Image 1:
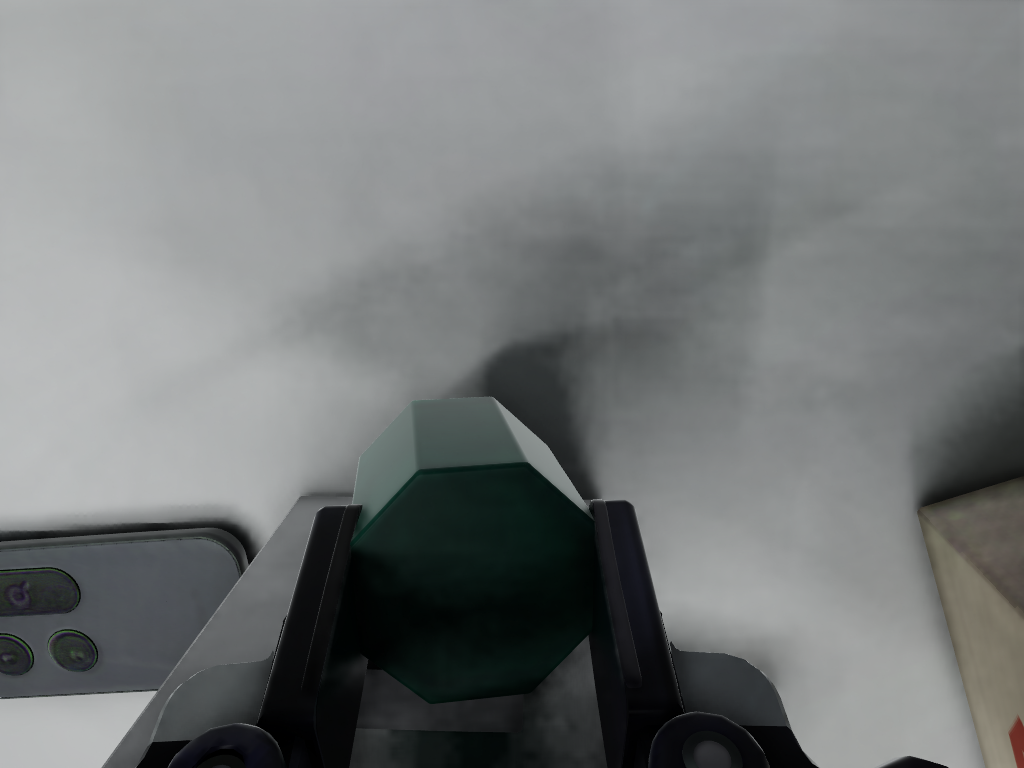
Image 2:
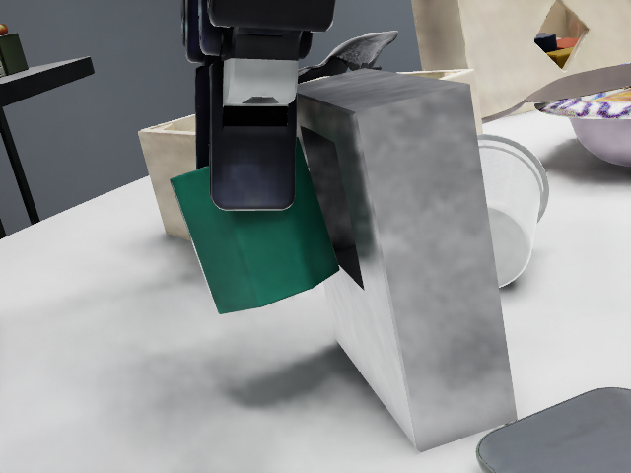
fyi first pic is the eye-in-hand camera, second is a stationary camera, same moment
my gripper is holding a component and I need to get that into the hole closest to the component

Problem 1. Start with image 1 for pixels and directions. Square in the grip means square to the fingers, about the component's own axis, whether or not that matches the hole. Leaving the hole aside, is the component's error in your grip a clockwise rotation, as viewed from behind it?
No
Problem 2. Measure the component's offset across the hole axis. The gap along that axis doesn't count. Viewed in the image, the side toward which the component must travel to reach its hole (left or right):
Left
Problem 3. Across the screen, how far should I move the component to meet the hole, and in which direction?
9.1 mm to the left
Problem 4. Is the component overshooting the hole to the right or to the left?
right
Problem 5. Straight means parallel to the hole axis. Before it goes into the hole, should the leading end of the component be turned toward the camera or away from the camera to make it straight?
away
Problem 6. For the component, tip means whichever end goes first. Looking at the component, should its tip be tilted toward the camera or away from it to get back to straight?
away
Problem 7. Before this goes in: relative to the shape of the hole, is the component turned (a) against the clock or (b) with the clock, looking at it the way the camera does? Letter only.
a
